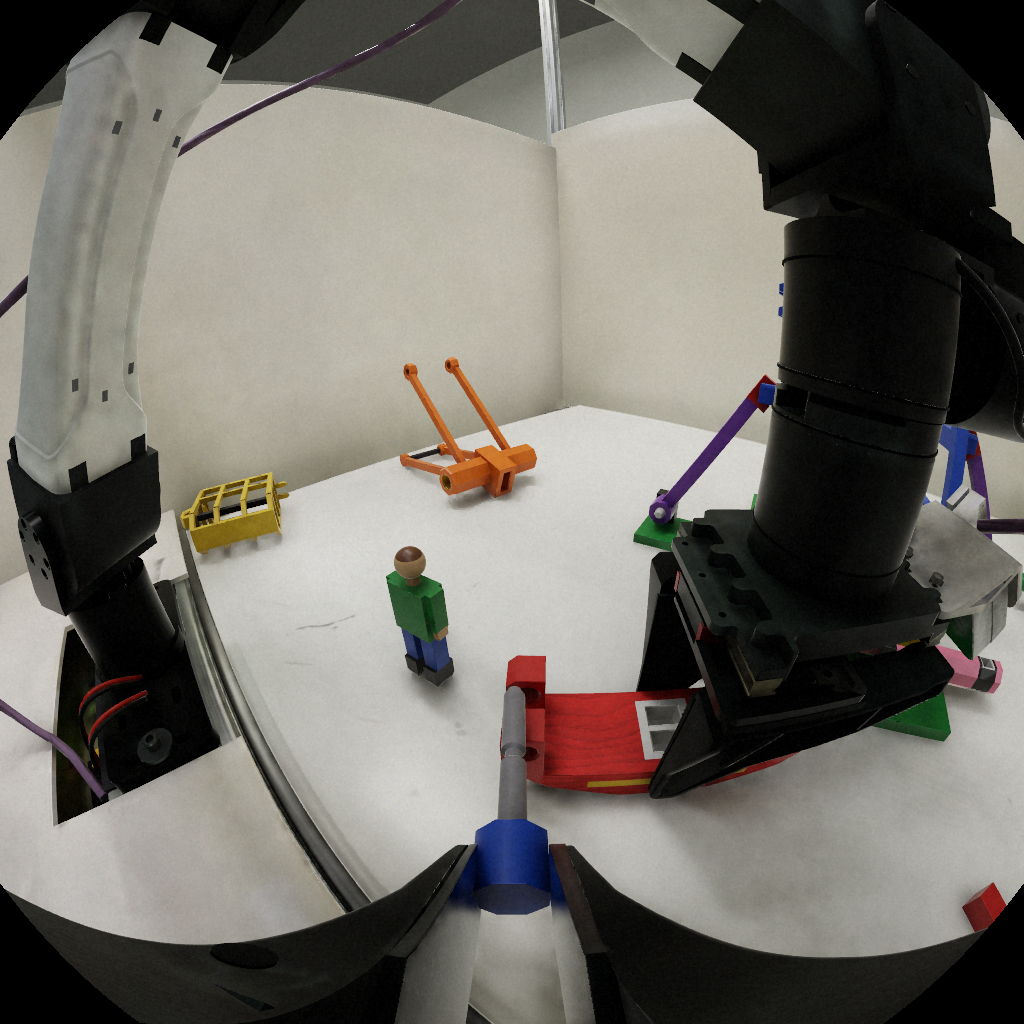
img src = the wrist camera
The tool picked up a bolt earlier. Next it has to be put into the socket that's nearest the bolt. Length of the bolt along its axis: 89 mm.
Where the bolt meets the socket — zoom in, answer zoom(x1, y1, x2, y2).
zoom(420, 630, 580, 790)
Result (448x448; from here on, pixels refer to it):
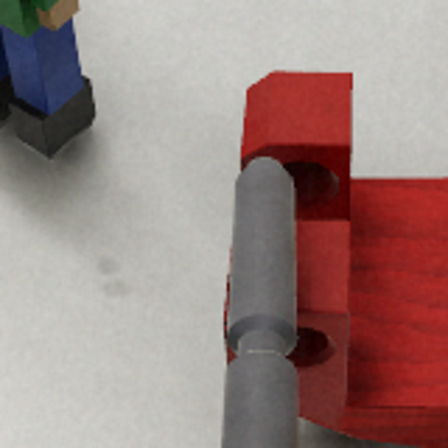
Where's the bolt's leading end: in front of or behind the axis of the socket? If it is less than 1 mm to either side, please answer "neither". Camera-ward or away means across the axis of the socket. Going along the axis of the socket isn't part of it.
in front
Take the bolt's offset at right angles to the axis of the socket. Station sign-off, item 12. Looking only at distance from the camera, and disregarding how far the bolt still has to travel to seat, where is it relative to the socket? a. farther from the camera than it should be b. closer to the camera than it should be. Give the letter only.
b
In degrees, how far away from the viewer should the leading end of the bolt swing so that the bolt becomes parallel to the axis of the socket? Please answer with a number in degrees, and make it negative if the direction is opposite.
-15
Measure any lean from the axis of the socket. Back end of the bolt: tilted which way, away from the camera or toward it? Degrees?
Toward the camera, 15°
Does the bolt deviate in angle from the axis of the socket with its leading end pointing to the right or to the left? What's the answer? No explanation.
left
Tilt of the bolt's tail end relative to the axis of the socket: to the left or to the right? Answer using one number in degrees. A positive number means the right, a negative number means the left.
2
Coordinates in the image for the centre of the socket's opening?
(302, 183)
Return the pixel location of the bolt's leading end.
(264, 170)
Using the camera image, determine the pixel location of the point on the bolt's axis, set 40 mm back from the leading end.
(261, 373)
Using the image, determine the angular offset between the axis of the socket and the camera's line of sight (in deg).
51 degrees
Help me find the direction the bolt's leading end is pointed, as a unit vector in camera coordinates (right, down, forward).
[0.01, -0.22, 0.98]
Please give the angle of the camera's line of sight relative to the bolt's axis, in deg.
36 degrees
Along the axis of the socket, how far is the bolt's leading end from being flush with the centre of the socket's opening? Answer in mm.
5.8 mm
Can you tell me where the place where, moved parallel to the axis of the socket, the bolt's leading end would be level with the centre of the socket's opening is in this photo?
(267, 139)
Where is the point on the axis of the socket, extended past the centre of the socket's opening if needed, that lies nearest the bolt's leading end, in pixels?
(300, 213)
